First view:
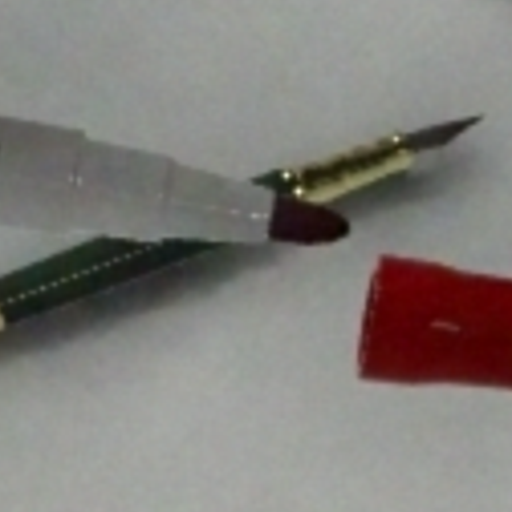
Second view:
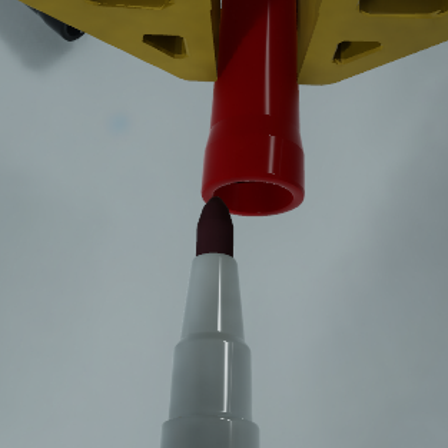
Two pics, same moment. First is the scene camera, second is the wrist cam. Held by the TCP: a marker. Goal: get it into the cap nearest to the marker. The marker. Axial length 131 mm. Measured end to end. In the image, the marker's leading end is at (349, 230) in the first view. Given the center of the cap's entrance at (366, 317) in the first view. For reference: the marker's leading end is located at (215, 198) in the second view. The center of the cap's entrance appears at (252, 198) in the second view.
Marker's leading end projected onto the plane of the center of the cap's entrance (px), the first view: (383, 234)
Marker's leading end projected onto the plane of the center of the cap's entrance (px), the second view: (217, 171)
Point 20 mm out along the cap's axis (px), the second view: (247, 344)
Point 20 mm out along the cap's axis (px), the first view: (184, 294)
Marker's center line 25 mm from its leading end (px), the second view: (211, 392)
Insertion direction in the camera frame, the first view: [0.97, 0.16, -0.17]
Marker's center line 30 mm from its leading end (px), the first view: (70, 183)
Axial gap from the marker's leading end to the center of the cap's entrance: 3.5 mm

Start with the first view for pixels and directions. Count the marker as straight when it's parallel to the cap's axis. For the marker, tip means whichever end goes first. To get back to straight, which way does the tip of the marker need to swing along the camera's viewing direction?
Toward the camera

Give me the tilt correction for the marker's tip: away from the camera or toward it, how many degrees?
Toward the camera, 5°

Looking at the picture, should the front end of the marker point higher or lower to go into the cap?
higher

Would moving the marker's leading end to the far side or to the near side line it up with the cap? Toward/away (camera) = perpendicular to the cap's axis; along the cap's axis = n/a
Far side

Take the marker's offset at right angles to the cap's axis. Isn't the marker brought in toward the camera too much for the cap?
Yes

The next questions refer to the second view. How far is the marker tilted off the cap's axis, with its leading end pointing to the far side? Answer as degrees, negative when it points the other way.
6

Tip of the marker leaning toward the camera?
No
